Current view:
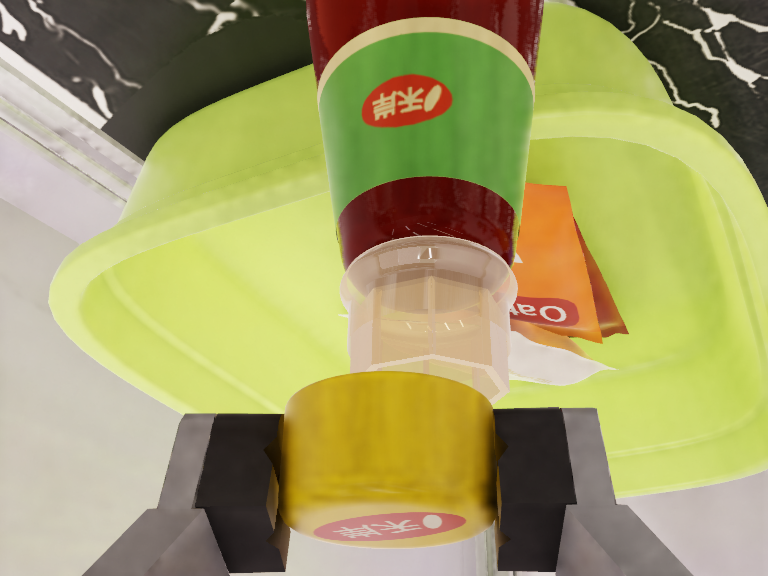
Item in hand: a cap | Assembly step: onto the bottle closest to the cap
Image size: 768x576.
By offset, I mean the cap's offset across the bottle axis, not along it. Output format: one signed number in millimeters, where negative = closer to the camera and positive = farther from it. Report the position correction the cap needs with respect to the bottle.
7.1

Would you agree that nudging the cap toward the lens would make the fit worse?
Yes

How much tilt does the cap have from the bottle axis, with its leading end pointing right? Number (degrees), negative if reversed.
0

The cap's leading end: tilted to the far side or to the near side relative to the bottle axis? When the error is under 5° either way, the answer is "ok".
ok

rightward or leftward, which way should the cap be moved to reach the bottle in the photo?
rightward

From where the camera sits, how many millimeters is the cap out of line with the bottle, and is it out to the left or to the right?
6.4 mm, to the left

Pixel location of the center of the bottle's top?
(430,390)

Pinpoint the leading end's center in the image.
(389,413)

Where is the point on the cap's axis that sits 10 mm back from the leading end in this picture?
(388,478)

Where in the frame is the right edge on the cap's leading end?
(493,413)

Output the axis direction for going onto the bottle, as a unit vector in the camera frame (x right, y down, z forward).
[0.02, -0.85, 0.52]

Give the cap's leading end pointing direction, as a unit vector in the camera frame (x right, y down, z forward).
[0.01, -0.86, 0.50]

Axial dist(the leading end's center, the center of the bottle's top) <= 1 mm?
No

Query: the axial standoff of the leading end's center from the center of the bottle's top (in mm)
6.9

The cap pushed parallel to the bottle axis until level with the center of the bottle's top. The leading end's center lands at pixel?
(389,371)

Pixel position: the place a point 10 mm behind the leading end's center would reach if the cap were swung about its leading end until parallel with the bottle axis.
(388,477)

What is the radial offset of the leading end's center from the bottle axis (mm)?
9.5
